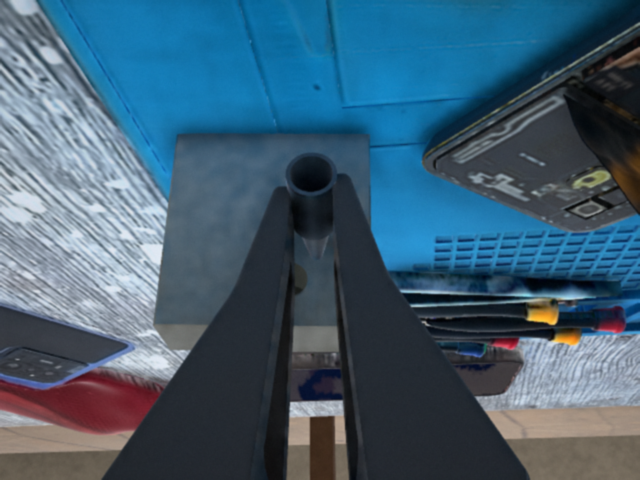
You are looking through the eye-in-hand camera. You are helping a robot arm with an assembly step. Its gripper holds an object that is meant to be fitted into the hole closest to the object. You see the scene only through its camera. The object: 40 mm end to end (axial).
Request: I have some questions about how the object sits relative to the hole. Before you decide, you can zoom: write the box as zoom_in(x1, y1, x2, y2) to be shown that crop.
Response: zoom_in(260, 160, 420, 320)
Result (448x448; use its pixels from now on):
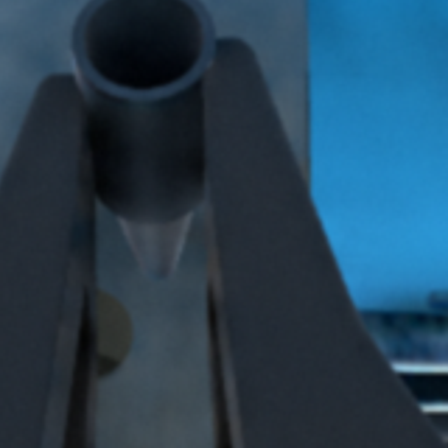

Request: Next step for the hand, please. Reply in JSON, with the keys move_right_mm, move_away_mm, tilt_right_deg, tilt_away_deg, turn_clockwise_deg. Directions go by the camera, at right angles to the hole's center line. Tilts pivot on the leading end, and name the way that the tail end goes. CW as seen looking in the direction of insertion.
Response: {"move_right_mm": -7.7, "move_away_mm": -3.5, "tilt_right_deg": 0, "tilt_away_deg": 0, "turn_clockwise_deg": 0}
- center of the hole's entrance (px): (78, 334)
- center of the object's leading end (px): (158, 267)
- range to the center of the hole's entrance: 18.0 cm
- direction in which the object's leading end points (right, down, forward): [0.01, 0.43, 0.90]
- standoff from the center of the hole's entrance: 4.6 mm
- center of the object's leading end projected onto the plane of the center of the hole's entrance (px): (159, 288)
